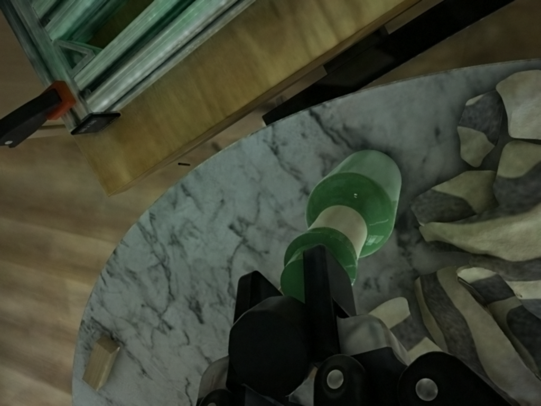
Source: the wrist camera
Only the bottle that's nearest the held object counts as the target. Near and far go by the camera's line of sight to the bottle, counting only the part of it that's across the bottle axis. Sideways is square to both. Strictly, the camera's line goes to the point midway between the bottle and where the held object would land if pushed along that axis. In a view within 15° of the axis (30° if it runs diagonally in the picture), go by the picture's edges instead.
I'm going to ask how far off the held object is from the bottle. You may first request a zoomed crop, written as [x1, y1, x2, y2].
[240, 226, 420, 406]
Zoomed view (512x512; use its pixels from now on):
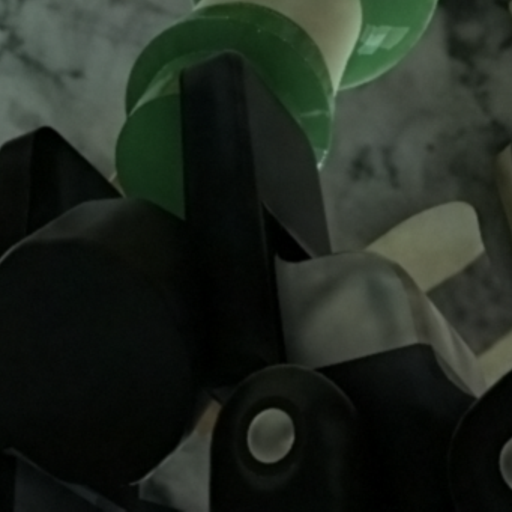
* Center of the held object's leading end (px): (133, 305)
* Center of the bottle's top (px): (193, 171)
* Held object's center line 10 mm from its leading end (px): (93, 345)
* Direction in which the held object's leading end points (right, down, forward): [0.41, -0.04, 0.91]
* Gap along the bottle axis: 22.2 mm
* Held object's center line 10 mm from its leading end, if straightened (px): (99, 368)
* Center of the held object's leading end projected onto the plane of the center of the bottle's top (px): (193, 197)
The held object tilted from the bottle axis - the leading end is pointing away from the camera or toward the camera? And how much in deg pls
Away, 10°
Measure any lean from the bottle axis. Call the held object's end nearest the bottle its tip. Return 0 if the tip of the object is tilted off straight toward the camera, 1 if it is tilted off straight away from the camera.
1
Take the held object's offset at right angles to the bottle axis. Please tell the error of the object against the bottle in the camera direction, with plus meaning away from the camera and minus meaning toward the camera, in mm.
+3.1 mm
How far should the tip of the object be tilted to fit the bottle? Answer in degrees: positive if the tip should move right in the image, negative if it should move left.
-8°
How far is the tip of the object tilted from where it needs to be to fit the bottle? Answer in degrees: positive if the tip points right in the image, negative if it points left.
+8°
